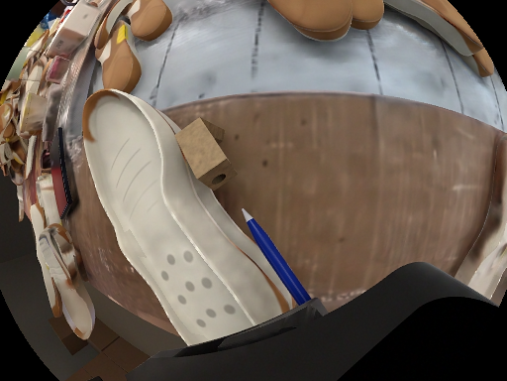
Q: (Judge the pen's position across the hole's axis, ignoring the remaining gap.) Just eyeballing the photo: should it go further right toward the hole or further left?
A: It should go further left.
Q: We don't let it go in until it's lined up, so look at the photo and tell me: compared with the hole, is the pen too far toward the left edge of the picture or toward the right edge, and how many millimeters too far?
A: Toward the right edge, 2.5 mm
